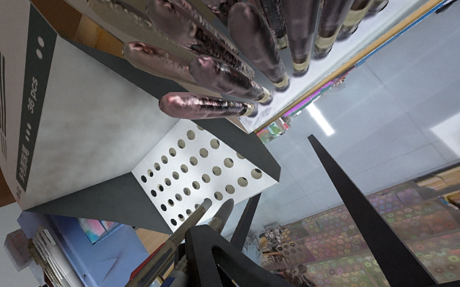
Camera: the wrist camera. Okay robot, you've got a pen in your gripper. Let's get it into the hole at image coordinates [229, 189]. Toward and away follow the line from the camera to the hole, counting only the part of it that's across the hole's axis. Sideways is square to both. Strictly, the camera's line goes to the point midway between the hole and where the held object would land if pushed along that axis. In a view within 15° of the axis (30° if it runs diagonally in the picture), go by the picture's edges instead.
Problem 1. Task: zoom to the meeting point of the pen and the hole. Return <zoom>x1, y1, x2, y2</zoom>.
<zoom>190, 140, 290, 240</zoom>
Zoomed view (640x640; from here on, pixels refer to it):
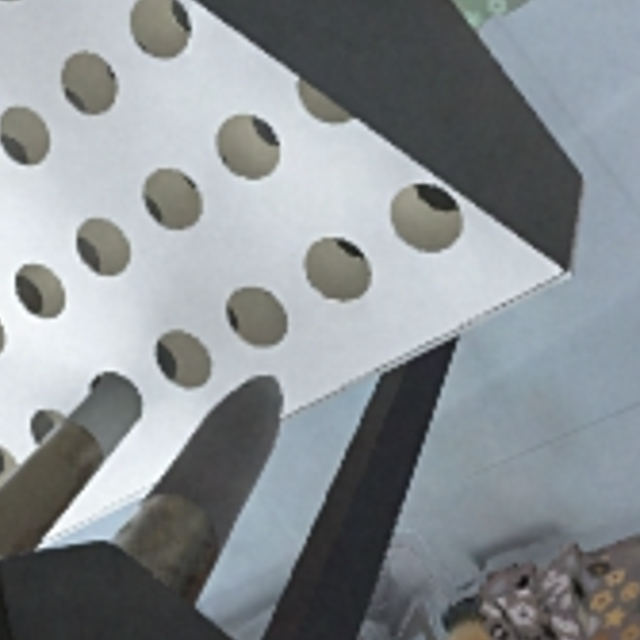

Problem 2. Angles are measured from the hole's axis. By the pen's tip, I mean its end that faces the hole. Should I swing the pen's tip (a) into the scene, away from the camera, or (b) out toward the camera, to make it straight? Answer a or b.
b

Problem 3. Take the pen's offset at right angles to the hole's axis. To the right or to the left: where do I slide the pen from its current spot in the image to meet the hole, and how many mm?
To the left, 8 mm

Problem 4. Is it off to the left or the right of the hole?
right

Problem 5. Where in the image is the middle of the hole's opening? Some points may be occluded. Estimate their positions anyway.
[256, 317]

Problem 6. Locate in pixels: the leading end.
[271, 382]

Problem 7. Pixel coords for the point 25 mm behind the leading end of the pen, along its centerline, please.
[230, 447]

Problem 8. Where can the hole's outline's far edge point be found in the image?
[241, 340]

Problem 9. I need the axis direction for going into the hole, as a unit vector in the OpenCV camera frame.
[0.37, -0.21, 0.91]

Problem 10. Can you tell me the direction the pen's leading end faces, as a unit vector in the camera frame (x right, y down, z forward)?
[0.24, 0.00, 0.97]

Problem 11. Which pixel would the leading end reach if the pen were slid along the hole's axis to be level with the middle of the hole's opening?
[294, 345]

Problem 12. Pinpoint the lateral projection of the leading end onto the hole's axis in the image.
[230, 351]
